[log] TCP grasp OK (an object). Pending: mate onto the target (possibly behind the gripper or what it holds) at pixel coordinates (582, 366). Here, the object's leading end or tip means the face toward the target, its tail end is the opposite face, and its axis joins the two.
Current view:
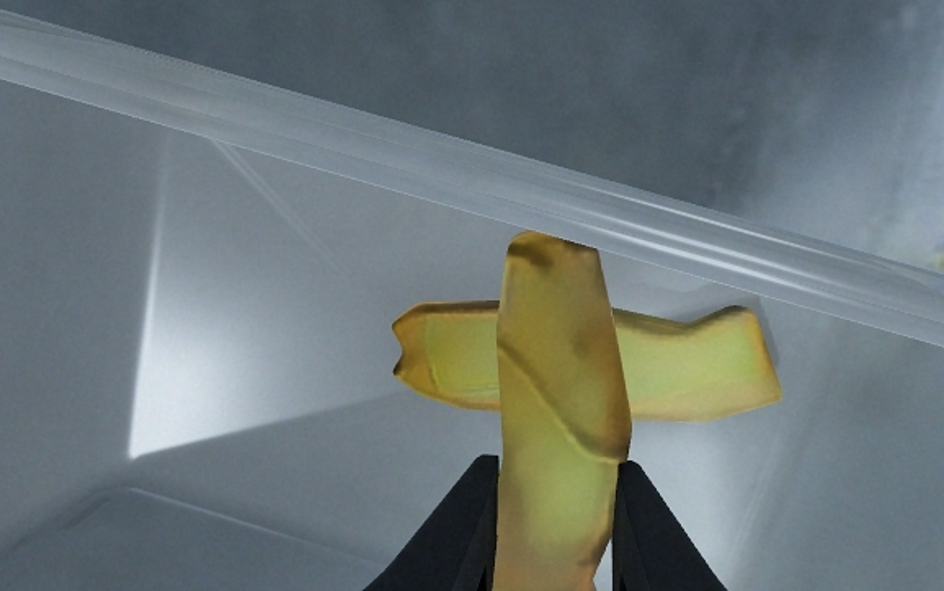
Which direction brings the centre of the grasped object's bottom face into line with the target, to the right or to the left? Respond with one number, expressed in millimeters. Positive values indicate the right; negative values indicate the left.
0
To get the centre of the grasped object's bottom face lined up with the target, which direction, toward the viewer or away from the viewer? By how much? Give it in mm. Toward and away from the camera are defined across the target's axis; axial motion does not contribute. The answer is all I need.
2 mm toward
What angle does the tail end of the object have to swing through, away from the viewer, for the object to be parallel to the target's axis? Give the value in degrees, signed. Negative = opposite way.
-6
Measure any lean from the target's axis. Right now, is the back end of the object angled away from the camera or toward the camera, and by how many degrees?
Away from the camera, 6 degrees
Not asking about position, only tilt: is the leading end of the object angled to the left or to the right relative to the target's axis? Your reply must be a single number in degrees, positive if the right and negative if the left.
-7
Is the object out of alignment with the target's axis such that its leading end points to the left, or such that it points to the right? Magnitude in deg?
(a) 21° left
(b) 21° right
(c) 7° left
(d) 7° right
c
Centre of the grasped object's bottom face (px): (558, 471)
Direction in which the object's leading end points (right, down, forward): [-0.01, -0.35, 0.94]
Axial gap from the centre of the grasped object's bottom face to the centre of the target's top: 30 mm
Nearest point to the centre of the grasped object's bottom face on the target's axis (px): (562, 461)
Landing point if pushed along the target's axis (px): (579, 374)
